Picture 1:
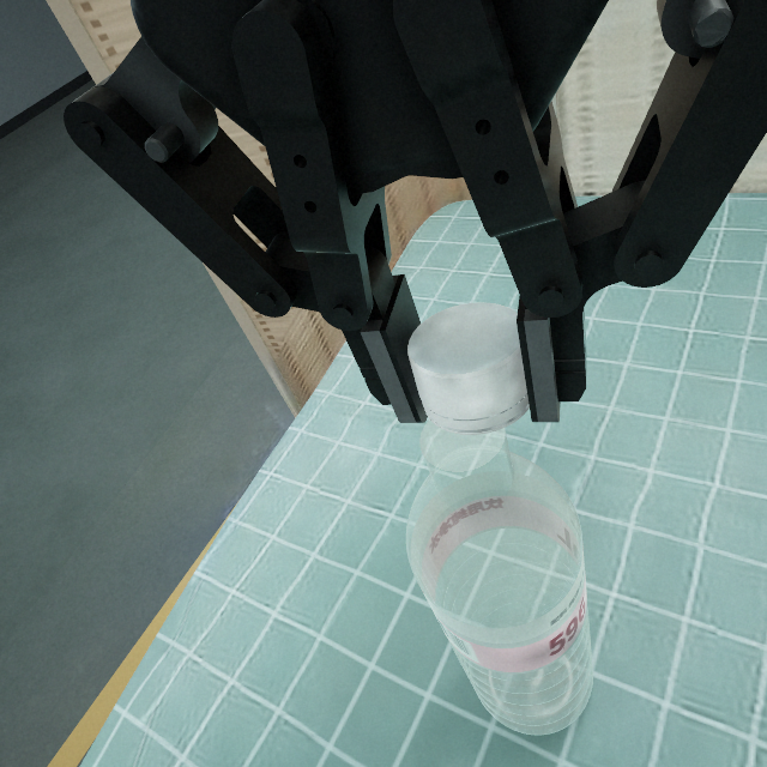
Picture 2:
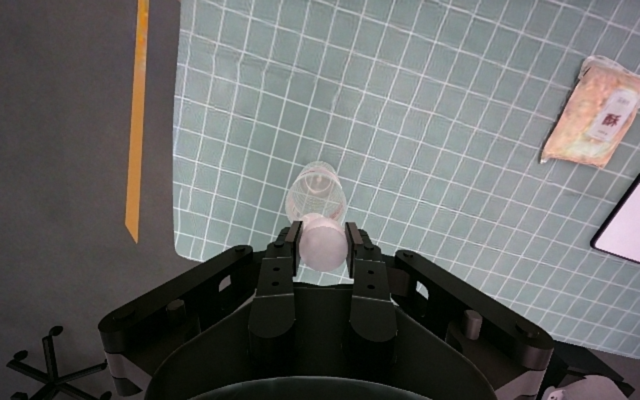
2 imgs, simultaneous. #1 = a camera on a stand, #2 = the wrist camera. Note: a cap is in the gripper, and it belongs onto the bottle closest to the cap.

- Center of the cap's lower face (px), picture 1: (478, 395)
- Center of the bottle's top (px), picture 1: (461, 436)
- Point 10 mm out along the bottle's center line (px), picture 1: (455, 415)
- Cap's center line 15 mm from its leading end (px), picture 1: (469, 353)
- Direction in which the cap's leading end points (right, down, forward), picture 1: [0.26, 0.75, 0.61]
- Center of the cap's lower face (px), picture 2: (323, 238)
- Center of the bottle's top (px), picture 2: (313, 228)
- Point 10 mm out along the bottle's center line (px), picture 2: (312, 233)
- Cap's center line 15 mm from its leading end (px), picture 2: (323, 246)
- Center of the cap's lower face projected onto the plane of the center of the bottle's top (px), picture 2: (323, 228)
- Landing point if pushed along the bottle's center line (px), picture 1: (488, 435)

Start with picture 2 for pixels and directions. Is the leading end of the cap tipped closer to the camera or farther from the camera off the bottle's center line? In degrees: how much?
6° farther

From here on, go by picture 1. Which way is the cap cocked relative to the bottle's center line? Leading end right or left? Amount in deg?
1° left
